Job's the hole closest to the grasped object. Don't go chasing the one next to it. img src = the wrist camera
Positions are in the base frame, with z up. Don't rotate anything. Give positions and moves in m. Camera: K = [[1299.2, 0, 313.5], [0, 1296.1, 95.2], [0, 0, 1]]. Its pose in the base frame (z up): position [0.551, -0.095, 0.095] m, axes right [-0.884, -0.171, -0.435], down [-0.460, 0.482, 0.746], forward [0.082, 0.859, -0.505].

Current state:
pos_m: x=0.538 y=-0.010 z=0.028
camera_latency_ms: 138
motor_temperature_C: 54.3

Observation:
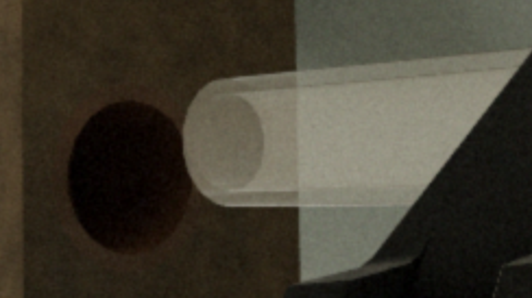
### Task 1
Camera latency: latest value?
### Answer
138 ms
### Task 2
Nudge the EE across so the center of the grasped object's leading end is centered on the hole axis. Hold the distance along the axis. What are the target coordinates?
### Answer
x=0.540 y=-0.012 z=0.035
